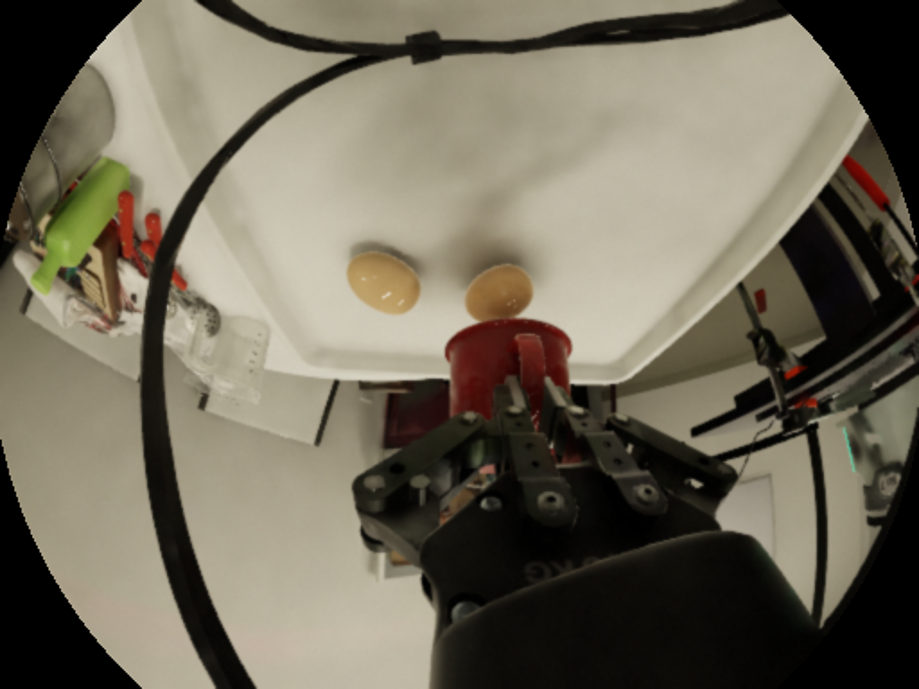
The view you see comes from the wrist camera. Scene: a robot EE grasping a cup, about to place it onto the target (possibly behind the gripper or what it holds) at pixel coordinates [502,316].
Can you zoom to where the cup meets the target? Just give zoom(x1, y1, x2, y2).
zoom(380, 220, 590, 430)
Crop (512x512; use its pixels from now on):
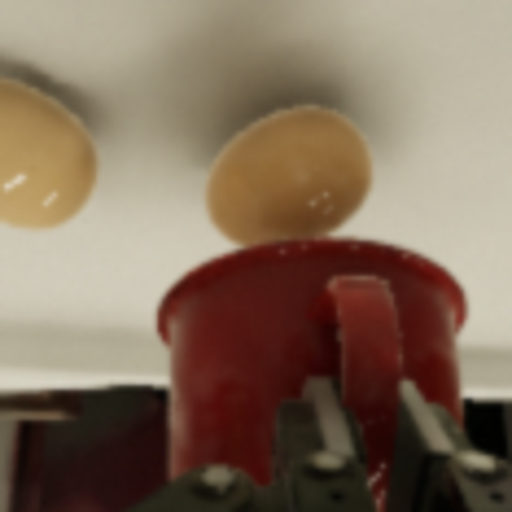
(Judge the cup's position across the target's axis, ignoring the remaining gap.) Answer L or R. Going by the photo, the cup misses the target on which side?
R
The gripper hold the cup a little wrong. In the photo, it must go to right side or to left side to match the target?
Left side
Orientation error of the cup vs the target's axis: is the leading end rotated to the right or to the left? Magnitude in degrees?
0°
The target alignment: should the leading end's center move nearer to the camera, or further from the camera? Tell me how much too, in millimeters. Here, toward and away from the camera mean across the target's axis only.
Can't tell exactly from this view: probably between 3.0 mm nearer and 8.0 mm further. I'd look again from closer, or from another side.
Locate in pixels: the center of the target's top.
[296, 233]
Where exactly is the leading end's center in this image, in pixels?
[310, 316]
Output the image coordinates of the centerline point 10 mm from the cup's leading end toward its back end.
[312, 347]
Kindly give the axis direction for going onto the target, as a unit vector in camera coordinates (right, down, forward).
[0.02, -0.88, 0.47]
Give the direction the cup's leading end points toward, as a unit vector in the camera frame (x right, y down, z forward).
[0.02, -0.88, 0.48]
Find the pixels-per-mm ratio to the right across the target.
3.1
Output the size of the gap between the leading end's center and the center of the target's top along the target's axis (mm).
30.9 mm
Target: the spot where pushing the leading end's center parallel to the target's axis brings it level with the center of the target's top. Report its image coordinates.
[306, 229]
